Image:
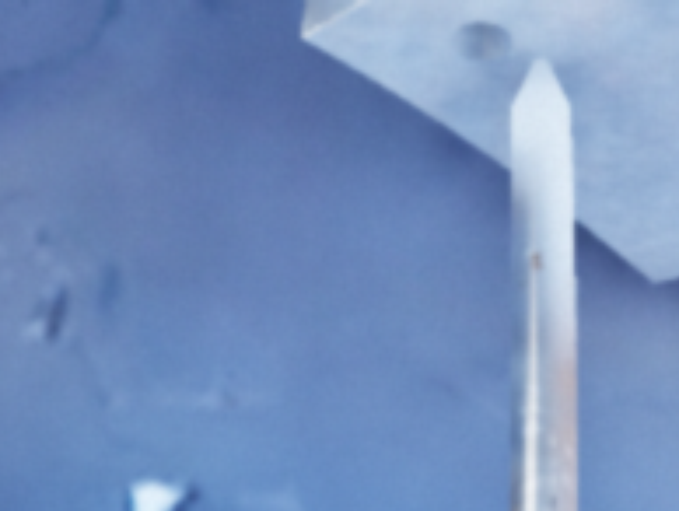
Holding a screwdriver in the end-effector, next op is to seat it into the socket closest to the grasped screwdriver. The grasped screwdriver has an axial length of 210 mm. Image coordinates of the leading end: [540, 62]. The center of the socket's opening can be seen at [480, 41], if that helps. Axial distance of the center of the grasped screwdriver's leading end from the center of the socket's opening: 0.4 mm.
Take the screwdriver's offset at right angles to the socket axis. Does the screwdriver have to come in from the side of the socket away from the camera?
Yes
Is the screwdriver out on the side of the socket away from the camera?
Yes
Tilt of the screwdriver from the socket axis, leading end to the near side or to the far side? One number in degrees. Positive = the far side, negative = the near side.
6.2
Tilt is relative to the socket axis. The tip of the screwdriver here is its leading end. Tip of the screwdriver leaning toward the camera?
No
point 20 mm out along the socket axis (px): [478, 172]
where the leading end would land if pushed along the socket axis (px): [540, 60]
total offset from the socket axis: 7.2 mm
